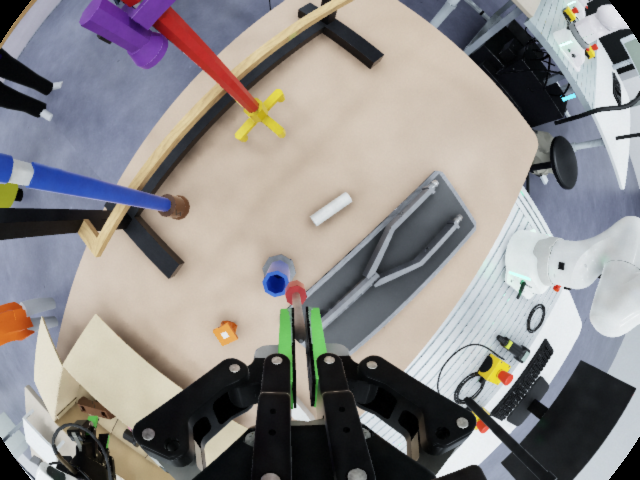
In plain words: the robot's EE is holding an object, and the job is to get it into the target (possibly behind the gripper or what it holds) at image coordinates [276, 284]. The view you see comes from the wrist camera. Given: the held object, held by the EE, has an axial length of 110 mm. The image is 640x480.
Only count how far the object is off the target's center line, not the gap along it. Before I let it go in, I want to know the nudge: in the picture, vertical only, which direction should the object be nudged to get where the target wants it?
Down

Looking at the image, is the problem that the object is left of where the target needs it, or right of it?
It's right of it.

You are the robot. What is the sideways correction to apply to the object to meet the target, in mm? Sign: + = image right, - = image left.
-22 mm

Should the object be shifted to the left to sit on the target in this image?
Yes
